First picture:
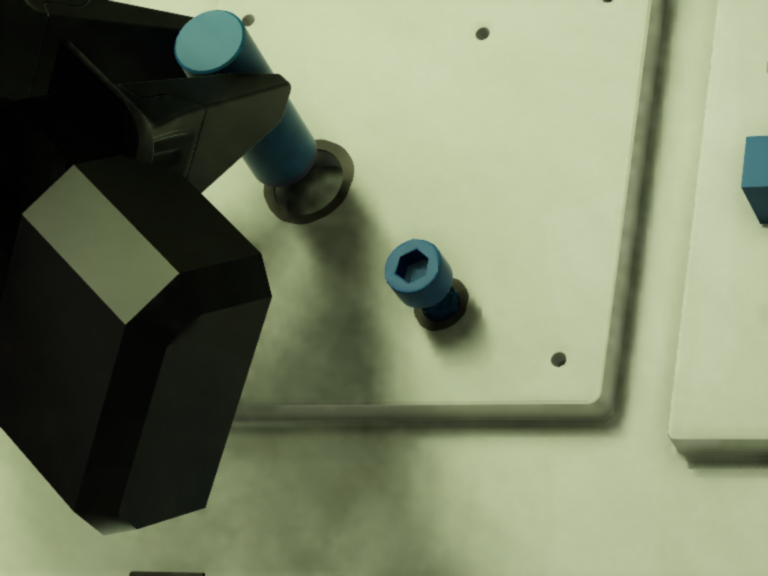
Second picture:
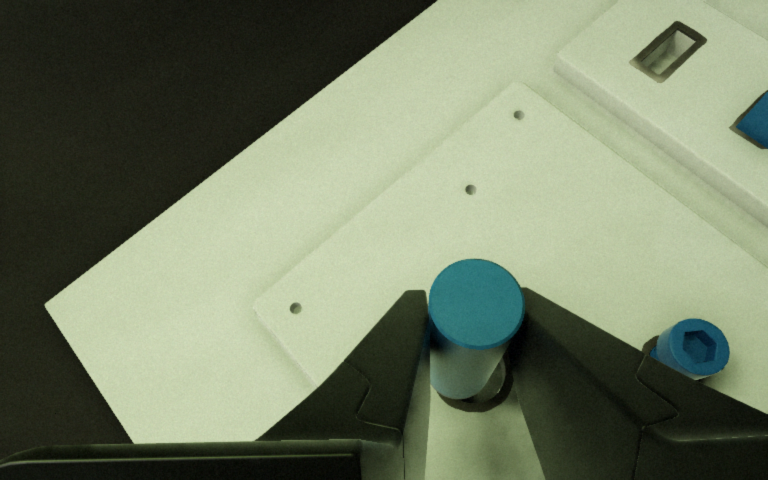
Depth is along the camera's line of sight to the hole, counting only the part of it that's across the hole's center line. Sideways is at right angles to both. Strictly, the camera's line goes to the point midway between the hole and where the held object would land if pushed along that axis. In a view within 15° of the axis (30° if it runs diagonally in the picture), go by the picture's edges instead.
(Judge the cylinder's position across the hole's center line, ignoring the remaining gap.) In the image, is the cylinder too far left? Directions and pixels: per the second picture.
Yes
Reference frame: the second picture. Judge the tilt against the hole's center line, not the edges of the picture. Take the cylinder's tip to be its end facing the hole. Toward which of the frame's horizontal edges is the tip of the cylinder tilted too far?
Toward the bottom edge
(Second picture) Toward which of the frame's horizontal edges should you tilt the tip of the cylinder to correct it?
Toward the top edge
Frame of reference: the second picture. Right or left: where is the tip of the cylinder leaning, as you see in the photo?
left
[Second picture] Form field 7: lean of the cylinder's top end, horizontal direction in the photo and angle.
Right, 2°
